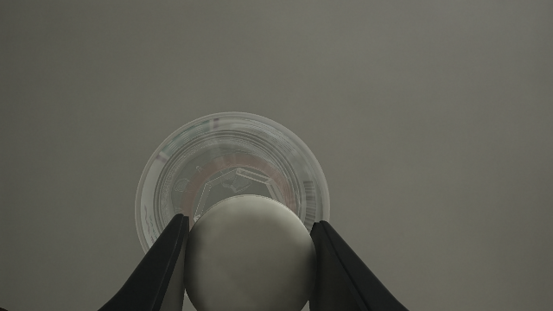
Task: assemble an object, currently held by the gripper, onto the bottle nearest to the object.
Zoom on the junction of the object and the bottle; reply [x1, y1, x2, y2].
[140, 70, 370, 300]
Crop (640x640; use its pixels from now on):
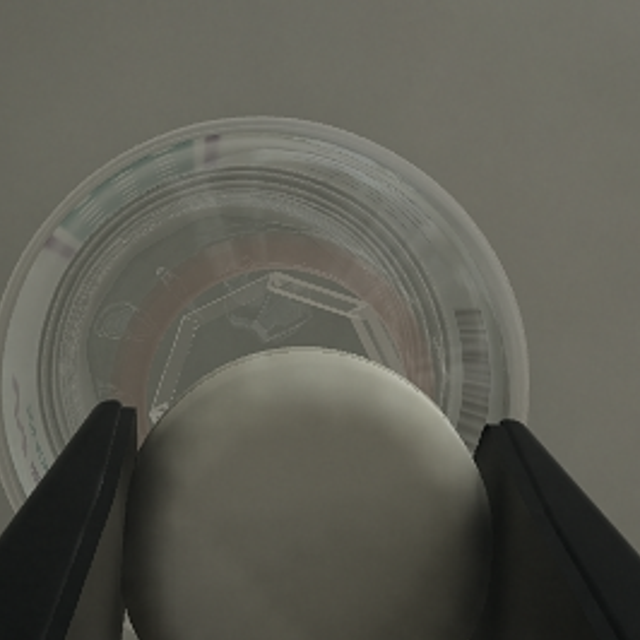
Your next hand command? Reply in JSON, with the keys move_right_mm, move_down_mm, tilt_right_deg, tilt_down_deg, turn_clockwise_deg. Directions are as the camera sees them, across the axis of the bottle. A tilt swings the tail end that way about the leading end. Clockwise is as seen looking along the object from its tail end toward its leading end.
{"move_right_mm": -0.7, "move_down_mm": -8.9, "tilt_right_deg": 1, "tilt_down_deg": -4, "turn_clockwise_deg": 0}
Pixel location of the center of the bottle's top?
[284, 405]
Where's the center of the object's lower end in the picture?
[301, 524]
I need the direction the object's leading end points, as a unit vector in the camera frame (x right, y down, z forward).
[-0.10, -0.01, 0.99]
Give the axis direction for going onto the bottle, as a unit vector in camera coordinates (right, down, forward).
[-0.12, 0.06, 0.99]
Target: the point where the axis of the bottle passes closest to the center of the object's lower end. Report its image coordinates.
[292, 412]
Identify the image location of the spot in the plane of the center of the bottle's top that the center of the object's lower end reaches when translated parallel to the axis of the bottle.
[292, 507]
